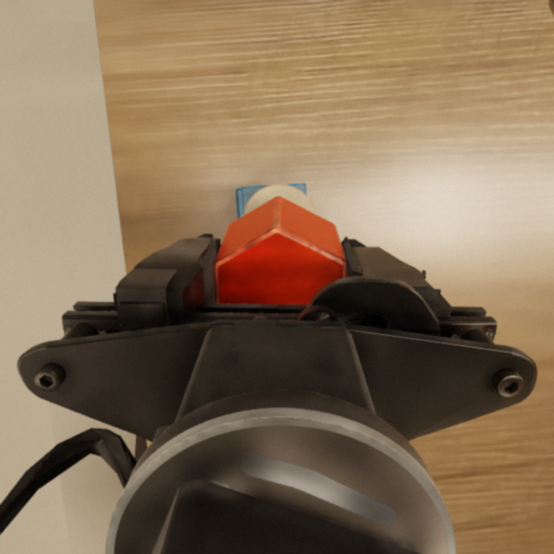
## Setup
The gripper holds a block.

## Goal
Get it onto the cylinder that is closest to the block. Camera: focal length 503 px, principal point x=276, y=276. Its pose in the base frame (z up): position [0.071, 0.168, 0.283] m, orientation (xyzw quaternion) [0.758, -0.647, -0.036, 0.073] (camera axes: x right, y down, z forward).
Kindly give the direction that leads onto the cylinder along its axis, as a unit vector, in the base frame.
[0.00, 0.00, -1.00]
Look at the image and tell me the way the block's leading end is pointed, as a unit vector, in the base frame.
[0.23, -0.03, -0.97]
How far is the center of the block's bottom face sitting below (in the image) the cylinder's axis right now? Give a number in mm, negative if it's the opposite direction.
+10.4
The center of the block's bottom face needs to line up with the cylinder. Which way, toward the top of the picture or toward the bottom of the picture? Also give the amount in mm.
10.4 mm up
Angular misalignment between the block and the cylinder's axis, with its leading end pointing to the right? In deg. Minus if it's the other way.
+4
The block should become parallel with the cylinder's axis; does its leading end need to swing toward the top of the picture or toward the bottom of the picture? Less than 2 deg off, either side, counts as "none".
Down
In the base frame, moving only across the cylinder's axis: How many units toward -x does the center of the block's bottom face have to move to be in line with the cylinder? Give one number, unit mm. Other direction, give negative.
-10.3
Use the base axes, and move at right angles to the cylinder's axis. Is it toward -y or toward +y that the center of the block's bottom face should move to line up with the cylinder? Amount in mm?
1.6 mm +y
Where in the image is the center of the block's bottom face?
x=281, y=253
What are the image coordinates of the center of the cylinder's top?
x=279, y=222
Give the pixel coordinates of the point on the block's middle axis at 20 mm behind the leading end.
x=279, y=273
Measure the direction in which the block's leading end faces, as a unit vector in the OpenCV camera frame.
[0.03, -0.37, 0.93]
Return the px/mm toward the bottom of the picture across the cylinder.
2.6
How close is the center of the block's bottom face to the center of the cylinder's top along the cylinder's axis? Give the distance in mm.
Can't tell exactly when looking along the axis: about 2 to 22 mm. A look from the side would settle it.
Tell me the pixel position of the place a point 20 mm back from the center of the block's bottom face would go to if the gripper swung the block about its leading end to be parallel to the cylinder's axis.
x=284, y=260
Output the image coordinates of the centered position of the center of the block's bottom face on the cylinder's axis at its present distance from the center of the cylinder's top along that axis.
x=281, y=224
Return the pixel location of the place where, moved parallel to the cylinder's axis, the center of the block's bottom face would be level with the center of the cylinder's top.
x=279, y=248
